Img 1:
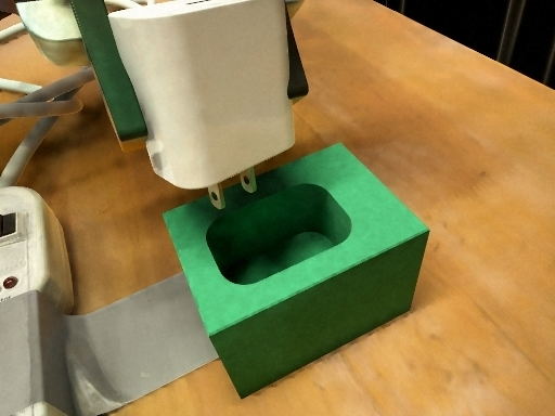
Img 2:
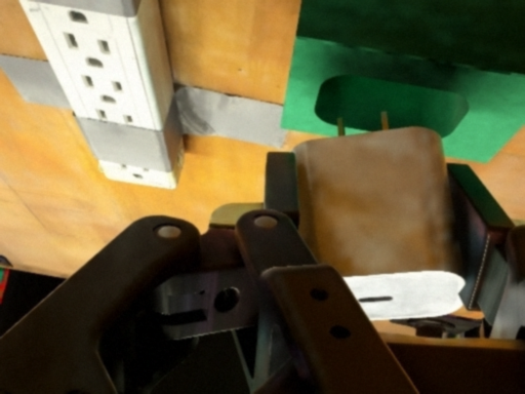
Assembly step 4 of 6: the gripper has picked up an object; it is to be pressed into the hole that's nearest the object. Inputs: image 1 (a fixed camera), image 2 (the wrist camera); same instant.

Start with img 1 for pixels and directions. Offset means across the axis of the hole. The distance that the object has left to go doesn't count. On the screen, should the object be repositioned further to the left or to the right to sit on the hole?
It should be repositioned further to the right.

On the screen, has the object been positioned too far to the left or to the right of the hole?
It has been positioned too far to the left.

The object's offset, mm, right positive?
-11.8 mm

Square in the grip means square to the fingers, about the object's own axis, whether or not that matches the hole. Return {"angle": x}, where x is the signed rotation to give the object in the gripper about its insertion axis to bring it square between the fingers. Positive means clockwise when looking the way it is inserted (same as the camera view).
{"angle": 17}

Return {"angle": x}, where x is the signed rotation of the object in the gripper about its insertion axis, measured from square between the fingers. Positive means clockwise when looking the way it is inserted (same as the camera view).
{"angle": -17}

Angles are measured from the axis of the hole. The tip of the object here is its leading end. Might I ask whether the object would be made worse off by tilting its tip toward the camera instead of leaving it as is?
Yes

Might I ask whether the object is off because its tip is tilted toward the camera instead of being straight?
Yes

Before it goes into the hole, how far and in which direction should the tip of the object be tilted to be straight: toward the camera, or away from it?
13° away from the camera

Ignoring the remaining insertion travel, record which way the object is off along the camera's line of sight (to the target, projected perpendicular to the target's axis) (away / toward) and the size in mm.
Away, 7.6 mm

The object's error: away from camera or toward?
Away from the camera.

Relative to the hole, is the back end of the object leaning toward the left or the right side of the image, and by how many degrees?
Toward the right side, 3 degrees

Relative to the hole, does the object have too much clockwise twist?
No.
